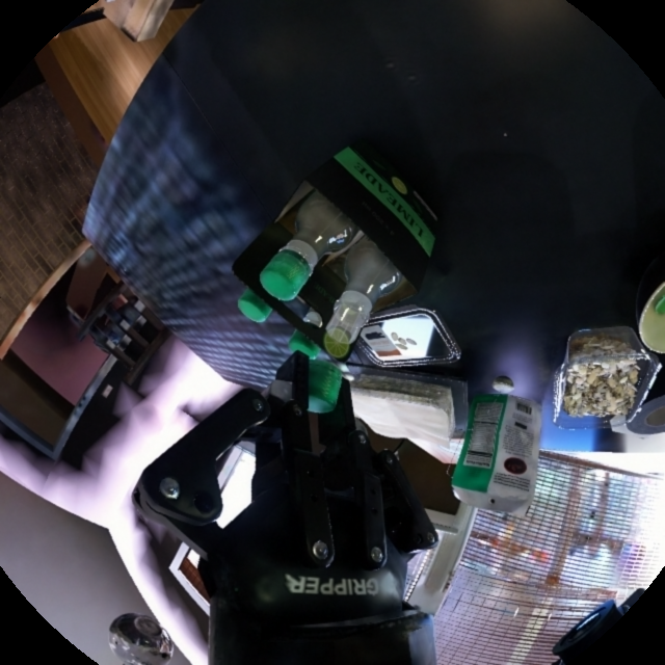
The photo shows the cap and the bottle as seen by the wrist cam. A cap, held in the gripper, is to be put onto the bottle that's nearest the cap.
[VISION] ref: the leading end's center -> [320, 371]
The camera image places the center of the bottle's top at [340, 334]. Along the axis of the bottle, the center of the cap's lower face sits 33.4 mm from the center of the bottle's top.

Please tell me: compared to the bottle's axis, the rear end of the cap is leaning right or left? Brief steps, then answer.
Leading end at [320, 371]
20 mm back along its center line: [311, 403]
If it were straight, that would be at [304, 401]
The difference has a component of 7.2 px right
At about 1.87 px/mm, that's 7.2 / 1.87 = 3.9 mm
Its rear end leans asin(3.9 / 20) = 11° that way, so its leading end points left
=> Right

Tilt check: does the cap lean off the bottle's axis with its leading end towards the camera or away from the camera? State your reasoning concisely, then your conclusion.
Leading end at [320, 371]
20 mm back along its center line: [311, 403]
If it were straight, that would be at [304, 401]
The difference has a component of 1.1 px towards the camera
At about 0.48 px/mm, that's 1.1 / 0.48 = 2.3 mm
Its rear end leans asin(2.3 / 20) = 7° that way, so its leading end points away from the camera
=> Away

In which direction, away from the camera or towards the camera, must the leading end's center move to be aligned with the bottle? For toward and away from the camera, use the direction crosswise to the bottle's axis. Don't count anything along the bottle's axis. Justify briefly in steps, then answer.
Leading end at [320, 371], bottle at [340, 334]
Gap along the axis ≈ 33.4 mm
Pushed straight on, it lands at [343, 326]
Its miss has a component of 8.1 px towards the camera
Scale that way ≈ 0.82 px/mm
Offset = 8.1 / 0.82 = 9.9 mm
=> Away

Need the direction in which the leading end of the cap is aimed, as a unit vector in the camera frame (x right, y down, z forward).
[0.20, -0.78, 0.59]

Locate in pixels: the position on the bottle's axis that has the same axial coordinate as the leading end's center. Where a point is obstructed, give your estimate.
[318, 377]
